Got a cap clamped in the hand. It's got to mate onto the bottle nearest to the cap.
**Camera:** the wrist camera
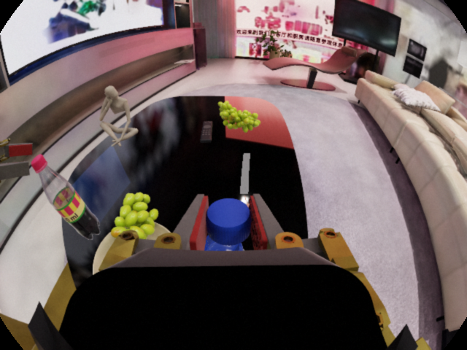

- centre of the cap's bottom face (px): (228, 228)
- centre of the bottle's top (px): (222, 241)
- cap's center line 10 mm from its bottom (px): (228, 218)
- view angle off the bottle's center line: 26°
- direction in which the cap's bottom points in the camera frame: [0.00, 0.84, 0.54]
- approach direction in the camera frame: [0.01, 0.72, 0.69]
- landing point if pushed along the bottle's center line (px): (229, 235)

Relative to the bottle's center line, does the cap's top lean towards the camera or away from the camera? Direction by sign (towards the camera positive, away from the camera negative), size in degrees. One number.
-12

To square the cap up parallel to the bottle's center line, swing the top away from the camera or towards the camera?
towards

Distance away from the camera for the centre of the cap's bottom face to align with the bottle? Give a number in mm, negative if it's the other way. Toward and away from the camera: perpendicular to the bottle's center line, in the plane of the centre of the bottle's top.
-4.6

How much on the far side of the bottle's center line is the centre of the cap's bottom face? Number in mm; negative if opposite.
4.6

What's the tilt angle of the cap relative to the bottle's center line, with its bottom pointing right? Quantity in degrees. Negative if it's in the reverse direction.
-1

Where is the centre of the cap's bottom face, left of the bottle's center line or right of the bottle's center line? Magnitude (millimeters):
5.7 mm right

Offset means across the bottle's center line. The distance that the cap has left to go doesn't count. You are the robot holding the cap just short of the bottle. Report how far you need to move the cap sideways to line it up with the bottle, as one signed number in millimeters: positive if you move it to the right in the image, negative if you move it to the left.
-5.7 mm
